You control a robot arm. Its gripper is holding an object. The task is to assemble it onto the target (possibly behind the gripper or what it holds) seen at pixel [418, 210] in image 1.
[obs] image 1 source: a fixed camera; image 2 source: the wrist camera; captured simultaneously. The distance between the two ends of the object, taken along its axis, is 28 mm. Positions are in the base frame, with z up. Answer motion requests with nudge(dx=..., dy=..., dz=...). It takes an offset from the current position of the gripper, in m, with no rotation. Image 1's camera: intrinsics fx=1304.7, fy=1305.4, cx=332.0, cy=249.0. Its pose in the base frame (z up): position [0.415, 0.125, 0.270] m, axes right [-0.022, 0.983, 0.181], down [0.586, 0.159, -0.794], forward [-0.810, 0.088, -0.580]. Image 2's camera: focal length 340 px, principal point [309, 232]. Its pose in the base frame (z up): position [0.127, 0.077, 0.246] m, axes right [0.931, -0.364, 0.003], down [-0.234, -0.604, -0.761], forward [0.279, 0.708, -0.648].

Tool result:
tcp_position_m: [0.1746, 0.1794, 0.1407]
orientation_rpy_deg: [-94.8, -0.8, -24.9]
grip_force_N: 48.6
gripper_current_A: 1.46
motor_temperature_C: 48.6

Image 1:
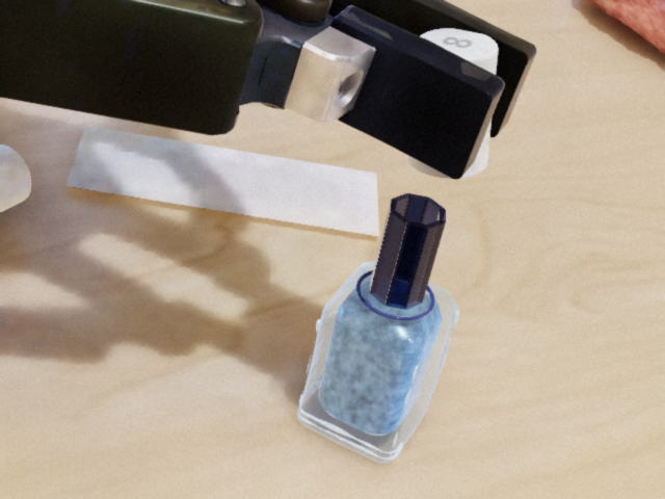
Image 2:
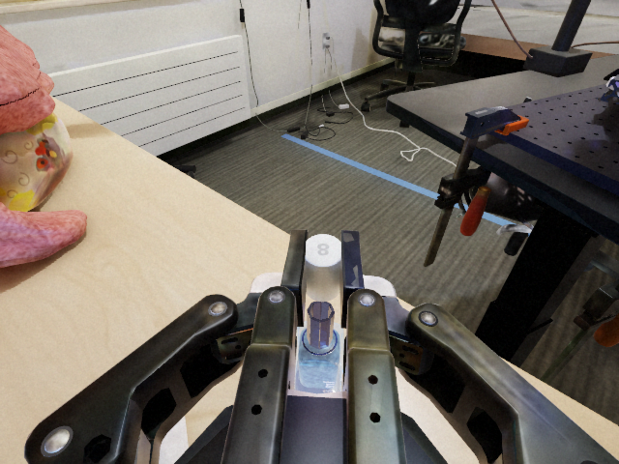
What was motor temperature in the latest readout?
48.6 C

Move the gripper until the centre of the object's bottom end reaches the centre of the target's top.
nudge(dx=-0.0017, dy=-0.0028, dz=-0.0153)
